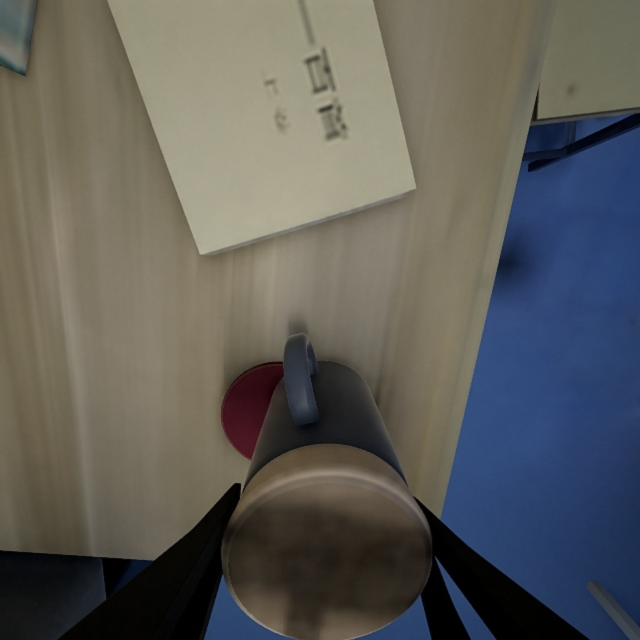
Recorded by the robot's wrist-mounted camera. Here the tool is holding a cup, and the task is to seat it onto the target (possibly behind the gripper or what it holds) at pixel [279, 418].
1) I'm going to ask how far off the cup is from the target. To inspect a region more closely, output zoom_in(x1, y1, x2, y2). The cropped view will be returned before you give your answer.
zoom_in(150, 260, 490, 600)
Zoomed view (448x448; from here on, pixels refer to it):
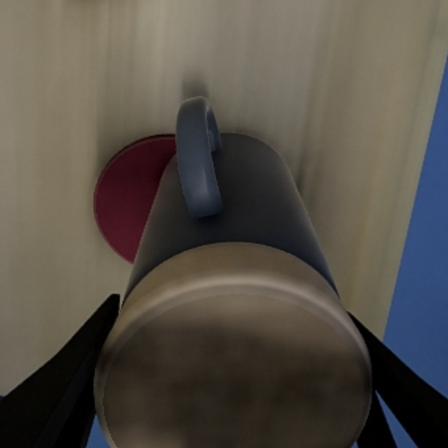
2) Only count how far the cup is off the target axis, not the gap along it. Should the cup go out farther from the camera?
Yes
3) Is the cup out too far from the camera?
No
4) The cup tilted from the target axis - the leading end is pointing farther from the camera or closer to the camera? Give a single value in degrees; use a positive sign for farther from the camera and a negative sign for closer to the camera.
0
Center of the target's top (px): [170, 209]
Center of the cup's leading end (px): [226, 195]
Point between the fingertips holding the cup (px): [230, 316]
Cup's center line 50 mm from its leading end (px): [229, 257]
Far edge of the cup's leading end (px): [219, 254]
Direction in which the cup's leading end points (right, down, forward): [-0.02, -0.21, 0.98]
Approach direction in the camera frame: [-0.01, -0.21, 0.98]
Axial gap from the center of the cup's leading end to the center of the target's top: 2 mm
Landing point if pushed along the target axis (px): [226, 194]
